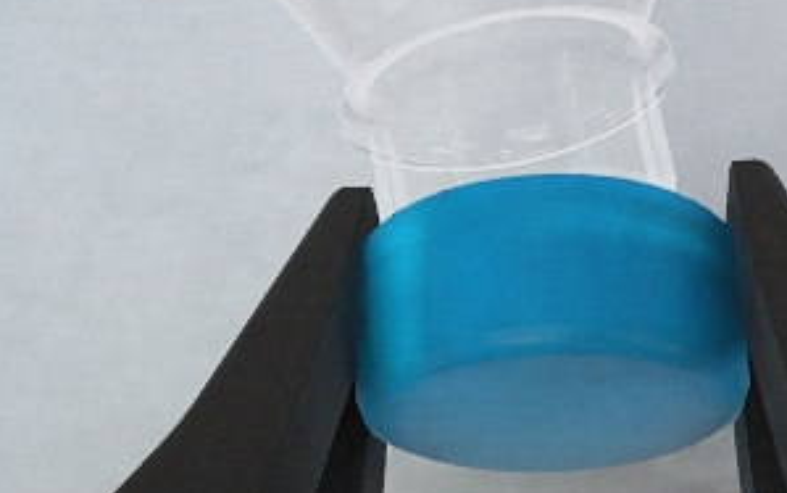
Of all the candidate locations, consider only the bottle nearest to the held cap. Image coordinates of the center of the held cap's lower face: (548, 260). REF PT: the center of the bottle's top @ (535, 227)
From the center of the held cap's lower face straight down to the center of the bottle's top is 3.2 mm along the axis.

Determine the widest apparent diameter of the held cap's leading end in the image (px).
377 px

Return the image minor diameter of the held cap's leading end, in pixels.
161 px

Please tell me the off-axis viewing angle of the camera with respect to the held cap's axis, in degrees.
65°

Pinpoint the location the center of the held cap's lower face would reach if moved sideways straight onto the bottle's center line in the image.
(542, 262)

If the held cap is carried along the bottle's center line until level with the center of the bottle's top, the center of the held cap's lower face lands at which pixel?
(541, 225)

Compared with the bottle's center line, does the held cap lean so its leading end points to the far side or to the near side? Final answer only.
Far side

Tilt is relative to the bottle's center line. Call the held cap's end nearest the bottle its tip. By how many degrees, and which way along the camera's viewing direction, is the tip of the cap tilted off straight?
8° away from the camera
